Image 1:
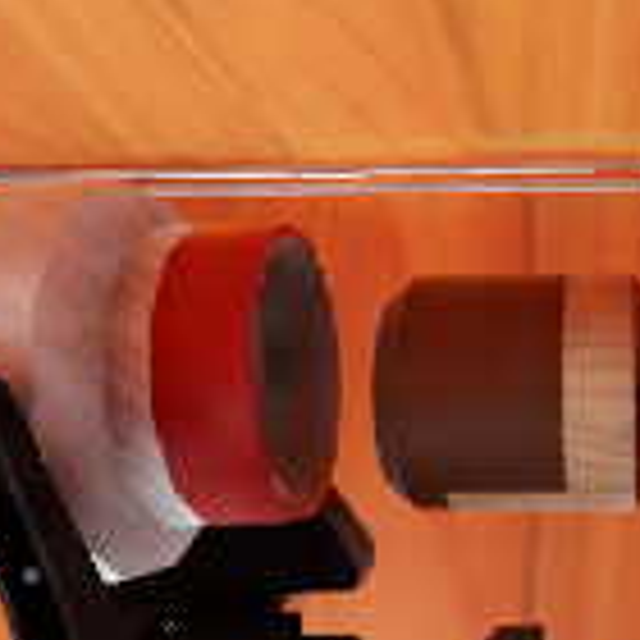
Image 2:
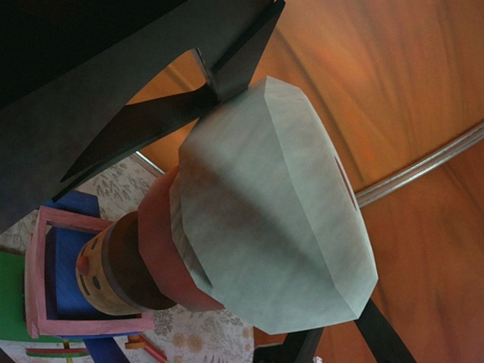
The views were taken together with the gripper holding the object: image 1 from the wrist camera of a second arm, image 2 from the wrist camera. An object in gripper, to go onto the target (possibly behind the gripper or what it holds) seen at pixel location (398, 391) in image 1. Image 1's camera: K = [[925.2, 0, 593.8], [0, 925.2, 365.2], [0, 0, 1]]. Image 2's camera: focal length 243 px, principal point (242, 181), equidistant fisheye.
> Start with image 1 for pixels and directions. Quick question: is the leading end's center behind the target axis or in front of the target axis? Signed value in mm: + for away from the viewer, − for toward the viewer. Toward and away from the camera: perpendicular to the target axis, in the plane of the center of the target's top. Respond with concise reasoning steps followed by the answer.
Image 1: leading end at (303, 371), target at (398, 391)
Image 2: leading end at (196, 240), target at (161, 255)
Let g be the gap along the axis, d the offset away from image 1's camera, and s the offset downward in image 1
s ≈ -4.1 mm
In image 1 it looks 18.1 mm out along the axis: 0.97 g - 0.24 d = 18.1
In image 2 it looks -0.1 mm across the axis (down is positive): -0.82 d + 0.57 s = -0.1
Solving: g = 18.0 mm, d = -2.7 mm
Final answer: -2.7
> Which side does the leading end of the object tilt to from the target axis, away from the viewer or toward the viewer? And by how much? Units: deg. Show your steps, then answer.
Leading end at (303, 371)
50 mm back along its center line: (44, 384)
If it were straight, that would be at (51, 373)
The difference has a component of 6.9 px toward the viewer
At about 3.21 px/mm, that's 6.9 / 3.21 = 2.1 mm
Its back end leans asin(2.1 / 50) = 2° that way, so its leading end points away from the viewer
Final answer: 2° away
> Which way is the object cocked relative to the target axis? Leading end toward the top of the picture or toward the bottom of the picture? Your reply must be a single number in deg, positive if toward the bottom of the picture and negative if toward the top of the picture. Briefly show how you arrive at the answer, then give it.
Leading end at (303, 371)
50 mm back along its center line: (44, 384)
If it were straight, that would be at (51, 373)
The difference has a component of 11.0 px toward the bottom of the picture
At about 5.13 px/mm, that's 11.0 / 5.13 = 2.1 mm
Its back end leans asin(2.1 / 50) = 2° that way, so its leading end points toward the top of the picture
Final answer: -2
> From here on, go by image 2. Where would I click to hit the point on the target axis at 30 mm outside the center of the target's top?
(212, 233)
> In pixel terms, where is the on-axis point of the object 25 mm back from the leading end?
(249, 221)
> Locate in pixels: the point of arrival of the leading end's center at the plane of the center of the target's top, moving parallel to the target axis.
(168, 252)
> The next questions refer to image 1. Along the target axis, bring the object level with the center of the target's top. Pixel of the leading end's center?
(394, 370)
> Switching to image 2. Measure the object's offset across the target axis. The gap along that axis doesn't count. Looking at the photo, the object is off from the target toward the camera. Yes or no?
No
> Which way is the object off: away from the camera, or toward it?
away
